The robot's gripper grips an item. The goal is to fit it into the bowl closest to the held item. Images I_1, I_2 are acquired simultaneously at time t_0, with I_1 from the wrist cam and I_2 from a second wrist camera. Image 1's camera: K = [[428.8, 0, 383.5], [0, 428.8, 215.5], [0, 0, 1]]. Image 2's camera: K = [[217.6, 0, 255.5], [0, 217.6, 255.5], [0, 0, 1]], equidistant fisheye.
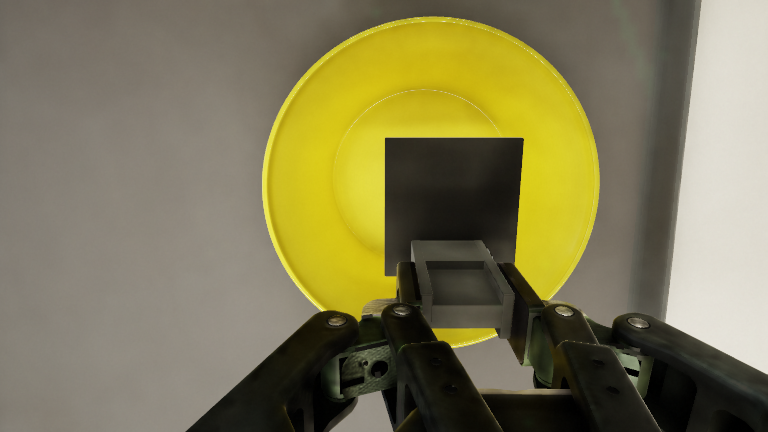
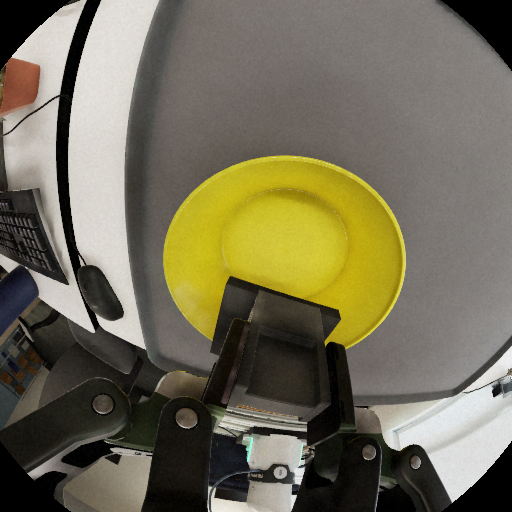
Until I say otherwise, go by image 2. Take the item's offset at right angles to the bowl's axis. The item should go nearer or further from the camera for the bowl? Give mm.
Nearer, 1 mm.
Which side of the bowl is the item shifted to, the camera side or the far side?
The far side, 1 mm.
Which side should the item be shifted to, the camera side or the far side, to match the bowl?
The camera side, 1 mm.
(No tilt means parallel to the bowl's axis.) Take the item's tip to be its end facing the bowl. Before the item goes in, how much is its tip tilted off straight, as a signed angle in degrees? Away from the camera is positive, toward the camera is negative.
+6°
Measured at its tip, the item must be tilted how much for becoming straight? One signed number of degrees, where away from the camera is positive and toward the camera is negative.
-6°
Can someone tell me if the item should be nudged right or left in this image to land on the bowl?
It should be nudged right.
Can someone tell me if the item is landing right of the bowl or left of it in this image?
It's landing left of it.
